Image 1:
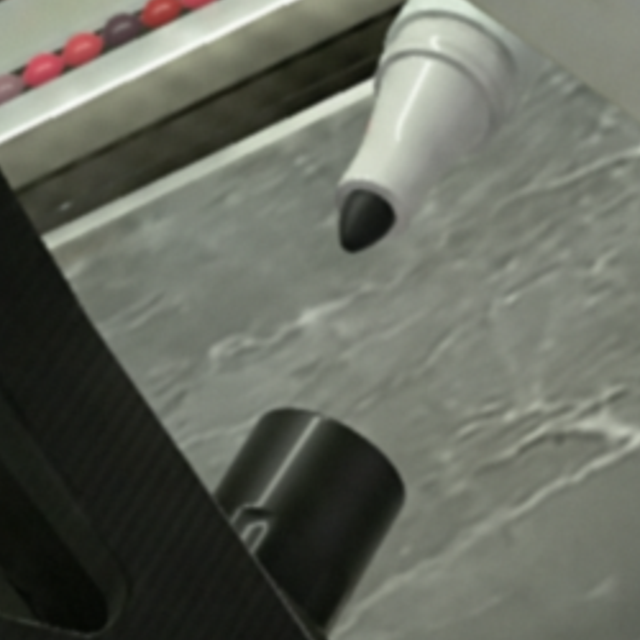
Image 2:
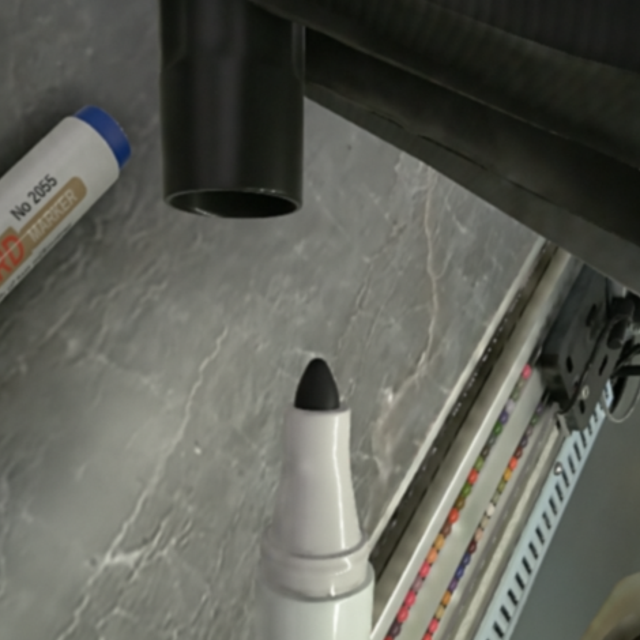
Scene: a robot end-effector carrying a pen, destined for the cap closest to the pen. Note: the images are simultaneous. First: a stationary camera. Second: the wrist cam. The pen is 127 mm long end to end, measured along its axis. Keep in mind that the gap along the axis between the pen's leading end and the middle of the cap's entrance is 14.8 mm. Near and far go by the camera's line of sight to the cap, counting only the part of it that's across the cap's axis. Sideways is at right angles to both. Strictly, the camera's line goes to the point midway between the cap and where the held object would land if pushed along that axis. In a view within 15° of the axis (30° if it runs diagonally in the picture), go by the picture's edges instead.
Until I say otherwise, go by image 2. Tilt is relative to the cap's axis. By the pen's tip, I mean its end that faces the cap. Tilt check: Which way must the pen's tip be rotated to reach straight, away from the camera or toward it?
The tip must be rotated 6° away from the camera.

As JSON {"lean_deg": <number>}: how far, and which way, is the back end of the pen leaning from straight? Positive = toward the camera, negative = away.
{"lean_deg": -6}

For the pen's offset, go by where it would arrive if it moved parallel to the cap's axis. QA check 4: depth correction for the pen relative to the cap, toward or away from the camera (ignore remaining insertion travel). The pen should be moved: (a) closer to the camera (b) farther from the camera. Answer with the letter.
b

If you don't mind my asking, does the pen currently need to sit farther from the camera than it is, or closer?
farther
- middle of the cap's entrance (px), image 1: (331, 463)
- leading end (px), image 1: (347, 249)
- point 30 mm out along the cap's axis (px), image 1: (481, 211)
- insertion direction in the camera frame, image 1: [-0.42, 0.78, -0.45]
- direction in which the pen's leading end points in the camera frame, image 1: [-0.37, 0.75, -0.54]
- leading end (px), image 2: (317, 357)
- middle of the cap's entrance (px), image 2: (233, 205)
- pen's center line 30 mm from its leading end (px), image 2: (313, 615)
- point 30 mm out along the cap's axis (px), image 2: (237, 489)
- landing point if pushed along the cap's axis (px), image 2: (321, 194)
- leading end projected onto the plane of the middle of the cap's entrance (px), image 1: (265, 378)

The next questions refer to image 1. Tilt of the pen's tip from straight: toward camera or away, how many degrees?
Toward, 6°
